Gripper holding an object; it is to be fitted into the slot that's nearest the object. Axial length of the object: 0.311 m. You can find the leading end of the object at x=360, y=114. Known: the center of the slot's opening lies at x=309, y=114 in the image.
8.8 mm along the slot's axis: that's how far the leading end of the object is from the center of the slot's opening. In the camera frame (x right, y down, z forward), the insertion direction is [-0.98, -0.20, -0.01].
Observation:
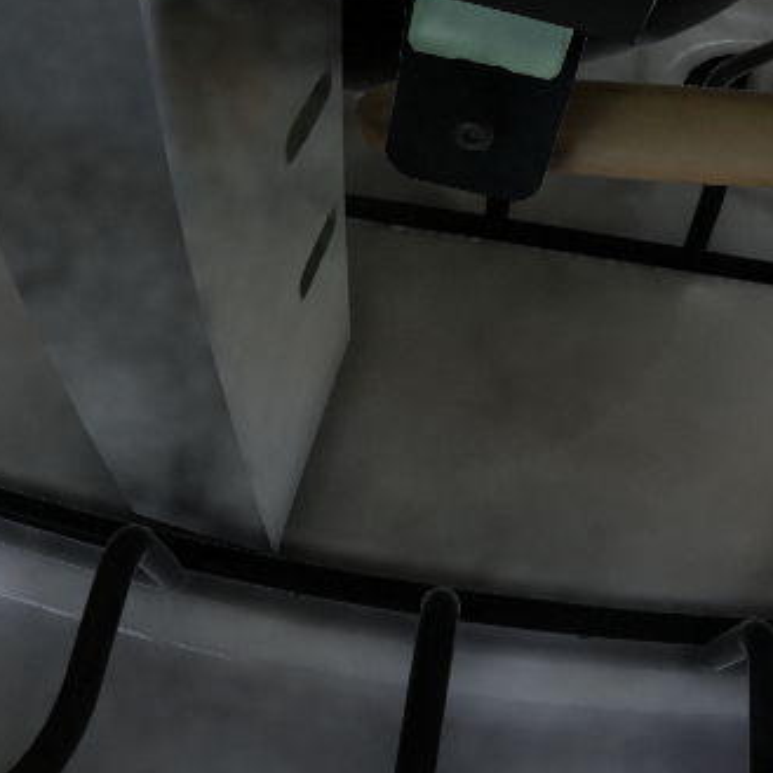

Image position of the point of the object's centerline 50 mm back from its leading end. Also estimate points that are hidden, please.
x=680, y=128
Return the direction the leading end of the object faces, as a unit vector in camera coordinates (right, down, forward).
[-0.99, -0.07, 0.12]
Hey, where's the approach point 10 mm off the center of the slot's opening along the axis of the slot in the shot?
x=368, y=124
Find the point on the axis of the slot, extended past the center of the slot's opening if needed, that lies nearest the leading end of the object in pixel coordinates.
x=360, y=123
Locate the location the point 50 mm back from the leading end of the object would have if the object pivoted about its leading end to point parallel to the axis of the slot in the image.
x=671, y=176
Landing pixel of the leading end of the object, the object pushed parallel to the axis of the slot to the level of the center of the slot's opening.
x=309, y=105
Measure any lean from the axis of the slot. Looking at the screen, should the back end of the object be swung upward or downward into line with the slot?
downward
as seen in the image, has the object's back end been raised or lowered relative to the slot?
it's been raised.
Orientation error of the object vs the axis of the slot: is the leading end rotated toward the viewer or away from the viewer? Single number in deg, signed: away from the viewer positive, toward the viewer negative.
+7
